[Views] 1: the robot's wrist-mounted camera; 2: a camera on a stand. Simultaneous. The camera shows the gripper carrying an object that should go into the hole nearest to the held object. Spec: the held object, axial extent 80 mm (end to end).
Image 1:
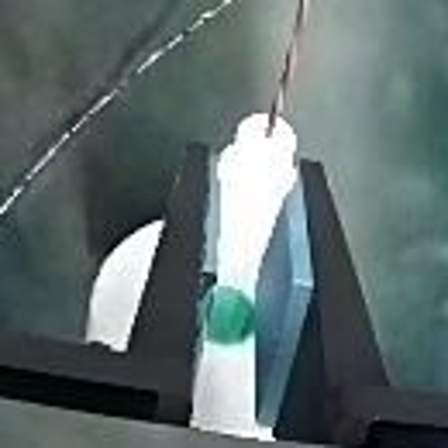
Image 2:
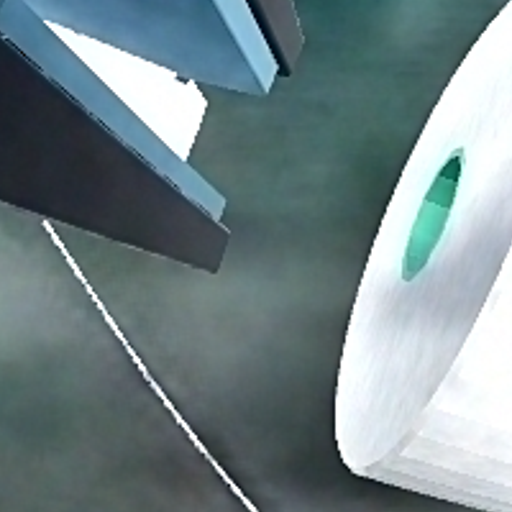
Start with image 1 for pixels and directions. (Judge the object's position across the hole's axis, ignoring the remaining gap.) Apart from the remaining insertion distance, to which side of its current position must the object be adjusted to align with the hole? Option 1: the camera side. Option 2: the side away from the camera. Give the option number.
2

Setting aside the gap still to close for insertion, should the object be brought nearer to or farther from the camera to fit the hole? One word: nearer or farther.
farther

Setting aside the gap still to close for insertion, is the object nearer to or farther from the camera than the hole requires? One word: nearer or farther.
nearer

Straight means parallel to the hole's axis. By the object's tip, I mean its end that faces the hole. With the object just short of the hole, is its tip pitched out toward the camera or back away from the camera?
Back away from the camera

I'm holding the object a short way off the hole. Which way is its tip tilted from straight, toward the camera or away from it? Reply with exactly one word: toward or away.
away

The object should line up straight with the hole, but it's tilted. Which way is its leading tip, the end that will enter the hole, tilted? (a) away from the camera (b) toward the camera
a

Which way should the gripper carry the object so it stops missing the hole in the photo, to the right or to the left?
It should carry it to the right.

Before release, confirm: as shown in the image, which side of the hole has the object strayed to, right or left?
Left

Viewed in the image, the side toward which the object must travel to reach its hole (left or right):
Right
